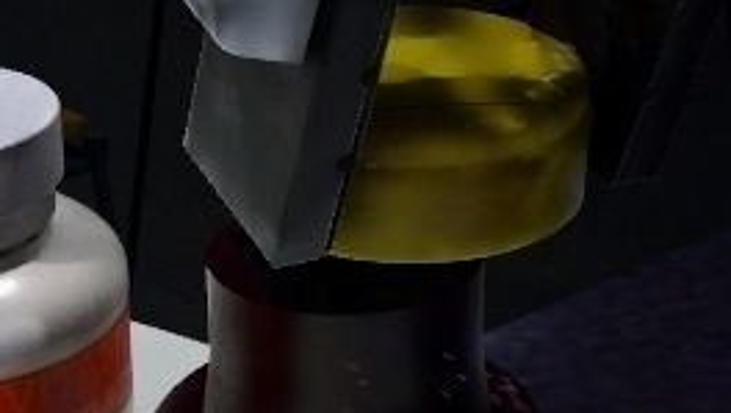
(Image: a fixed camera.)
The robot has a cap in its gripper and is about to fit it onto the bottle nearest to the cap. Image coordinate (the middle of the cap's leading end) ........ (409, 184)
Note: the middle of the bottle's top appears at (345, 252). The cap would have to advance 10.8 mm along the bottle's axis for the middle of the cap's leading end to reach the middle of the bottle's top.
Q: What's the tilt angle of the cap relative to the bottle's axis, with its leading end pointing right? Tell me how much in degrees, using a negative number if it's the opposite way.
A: 0
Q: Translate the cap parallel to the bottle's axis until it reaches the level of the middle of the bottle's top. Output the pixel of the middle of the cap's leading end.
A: (409, 270)
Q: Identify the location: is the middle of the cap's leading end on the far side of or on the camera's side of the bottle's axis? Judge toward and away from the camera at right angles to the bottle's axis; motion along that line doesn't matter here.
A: Camera's side
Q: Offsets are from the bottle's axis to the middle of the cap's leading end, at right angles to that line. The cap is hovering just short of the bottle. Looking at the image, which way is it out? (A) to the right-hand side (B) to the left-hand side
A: A
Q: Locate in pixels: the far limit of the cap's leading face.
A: (406, 116)
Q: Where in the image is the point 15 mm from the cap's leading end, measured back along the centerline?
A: (410, 62)
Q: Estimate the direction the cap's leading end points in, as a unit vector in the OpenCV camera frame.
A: [-0.03, 0.91, 0.42]
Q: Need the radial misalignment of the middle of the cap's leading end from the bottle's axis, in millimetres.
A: 8.9 mm
